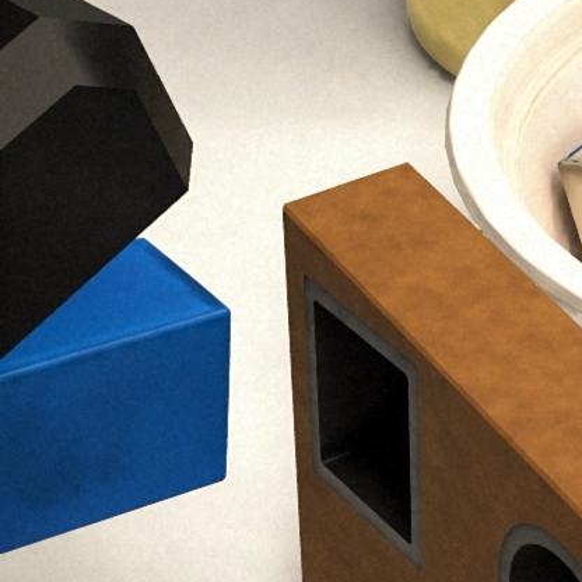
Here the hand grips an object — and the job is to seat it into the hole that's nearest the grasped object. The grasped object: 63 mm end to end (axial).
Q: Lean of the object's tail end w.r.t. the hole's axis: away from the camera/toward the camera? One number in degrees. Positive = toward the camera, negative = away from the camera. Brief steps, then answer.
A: Leading end at (188, 356)
30 mm back along its center line: (12, 410)
If it were straight, that would be at (10, 420)
The difference has a component of 4.4 px toward the camera
At about 1.79 px/mm, that's 4.4 / 1.79 = 2.5 mm
Its tail end leans asin(2.5 / 30) = 5° that way, so its leading end points away from the camera
So: 5
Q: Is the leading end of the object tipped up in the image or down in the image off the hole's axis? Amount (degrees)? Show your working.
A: Leading end at (188, 356)
30 mm back along its center line: (12, 410)
If it were straight, that would be at (10, 420)
The difference has a component of 8.2 px up in the image
At about 6.64 px/mm, that's 8.2 / 6.64 = 1.2 mm
Its tail end leans asin(1.2 / 30) = 2° that way, so its leading end points down in the image
So: 2 deg down
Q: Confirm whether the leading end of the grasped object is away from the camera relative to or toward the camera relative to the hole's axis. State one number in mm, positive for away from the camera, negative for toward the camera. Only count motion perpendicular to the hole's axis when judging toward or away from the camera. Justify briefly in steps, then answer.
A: Leading end at (188, 356), hole at (362, 421)
Gap along the axis ≈ 25.3 mm
Pushed straight in, it lands at (331, 305)
Its miss has a component of 11.3 px toward the camera
Scale that way ≈ 2.31 px/mm
Offset = 11.3 / 2.31 = 4.9 mm
So: -4.9
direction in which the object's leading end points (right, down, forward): [0.82, -0.26, 0.50]
